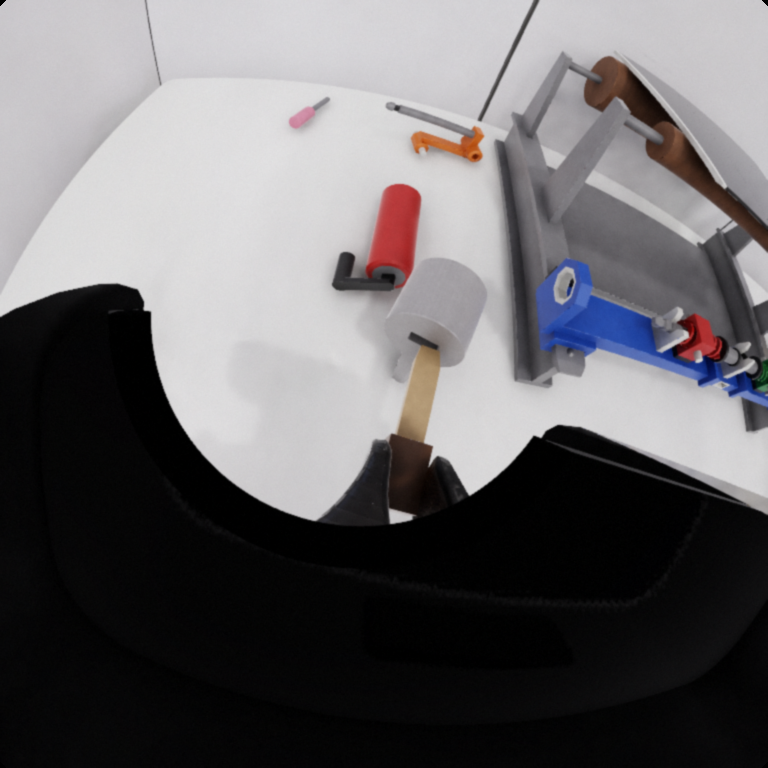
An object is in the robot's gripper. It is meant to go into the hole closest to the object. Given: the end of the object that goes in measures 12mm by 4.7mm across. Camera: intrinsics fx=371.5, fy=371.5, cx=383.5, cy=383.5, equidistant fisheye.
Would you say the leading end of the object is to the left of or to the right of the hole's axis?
Right
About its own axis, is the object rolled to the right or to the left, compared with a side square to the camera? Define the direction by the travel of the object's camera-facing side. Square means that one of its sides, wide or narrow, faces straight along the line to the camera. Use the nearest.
Right
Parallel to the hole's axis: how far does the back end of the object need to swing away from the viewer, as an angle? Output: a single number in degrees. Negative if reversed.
2
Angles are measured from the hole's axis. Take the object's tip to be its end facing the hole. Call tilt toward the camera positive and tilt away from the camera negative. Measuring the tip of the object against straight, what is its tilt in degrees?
-2°
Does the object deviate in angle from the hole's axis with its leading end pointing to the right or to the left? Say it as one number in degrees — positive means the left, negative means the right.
10
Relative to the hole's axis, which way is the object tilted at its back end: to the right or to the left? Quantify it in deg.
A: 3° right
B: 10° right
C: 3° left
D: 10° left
B
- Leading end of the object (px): x=430, y=348
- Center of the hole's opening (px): x=423, y=342
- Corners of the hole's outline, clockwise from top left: x=411, y=331, x=440, y=346, x=435, y=353, x=407, y=338
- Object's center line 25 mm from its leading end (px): x=418, y=397
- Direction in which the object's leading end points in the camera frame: [0.25, -0.88, 0.40]
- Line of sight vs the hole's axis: 60°
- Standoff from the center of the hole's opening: 1.3 mm
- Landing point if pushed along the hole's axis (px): x=431, y=346
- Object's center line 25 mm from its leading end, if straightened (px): x=409, y=394
